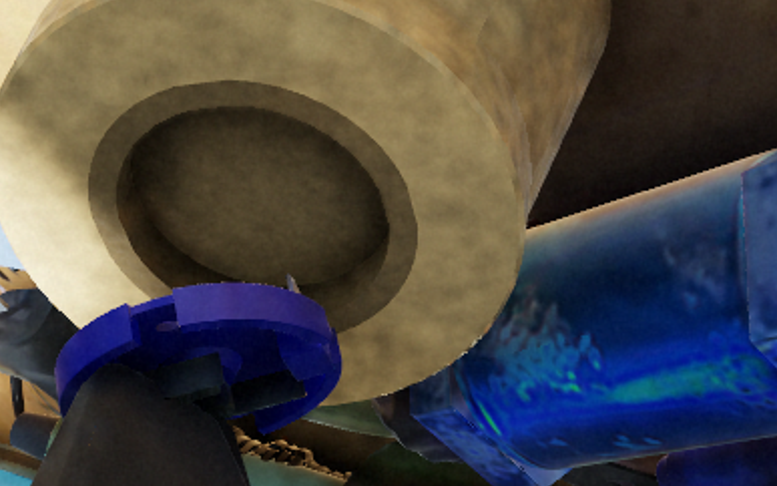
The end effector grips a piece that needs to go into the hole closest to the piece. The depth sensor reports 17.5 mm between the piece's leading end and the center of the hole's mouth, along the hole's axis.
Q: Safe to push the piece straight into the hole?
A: Not yet. Swing the piece's rear end 24° left and 12° towards the camera, pivoting on its leading end. Shift the piece 0.32 cm right and 0.16 cm away from the camera. Then slide it straight in.
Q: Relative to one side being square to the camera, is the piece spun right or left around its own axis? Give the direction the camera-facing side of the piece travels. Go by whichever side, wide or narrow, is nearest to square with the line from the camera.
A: left
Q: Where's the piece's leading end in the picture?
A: [189, 312]
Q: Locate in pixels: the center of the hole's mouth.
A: [251, 221]
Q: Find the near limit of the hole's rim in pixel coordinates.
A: [287, 115]
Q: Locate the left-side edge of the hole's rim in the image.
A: [117, 176]
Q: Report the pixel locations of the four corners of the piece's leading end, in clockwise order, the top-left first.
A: [78, 336], [289, 272], [299, 289], [92, 350]
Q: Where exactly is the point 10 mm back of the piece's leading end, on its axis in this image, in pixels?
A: [205, 402]
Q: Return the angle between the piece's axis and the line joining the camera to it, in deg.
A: 61
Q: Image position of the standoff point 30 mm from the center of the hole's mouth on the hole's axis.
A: [188, 425]
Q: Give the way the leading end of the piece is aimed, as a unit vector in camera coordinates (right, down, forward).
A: [-0.21, -0.88, 0.43]
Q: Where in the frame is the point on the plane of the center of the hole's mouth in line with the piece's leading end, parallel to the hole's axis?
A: [226, 201]
